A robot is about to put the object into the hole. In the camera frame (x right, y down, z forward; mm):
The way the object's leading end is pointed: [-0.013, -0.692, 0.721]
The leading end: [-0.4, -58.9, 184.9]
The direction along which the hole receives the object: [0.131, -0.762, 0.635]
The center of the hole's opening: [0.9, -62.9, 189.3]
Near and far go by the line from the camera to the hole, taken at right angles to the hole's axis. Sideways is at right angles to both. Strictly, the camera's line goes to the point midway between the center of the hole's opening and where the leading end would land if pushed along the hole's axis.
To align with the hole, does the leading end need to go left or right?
Right
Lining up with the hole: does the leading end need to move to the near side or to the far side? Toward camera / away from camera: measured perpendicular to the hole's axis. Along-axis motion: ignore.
Far side
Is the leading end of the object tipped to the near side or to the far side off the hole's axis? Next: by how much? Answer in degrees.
Far side, 8°
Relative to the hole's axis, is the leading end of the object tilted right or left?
Left
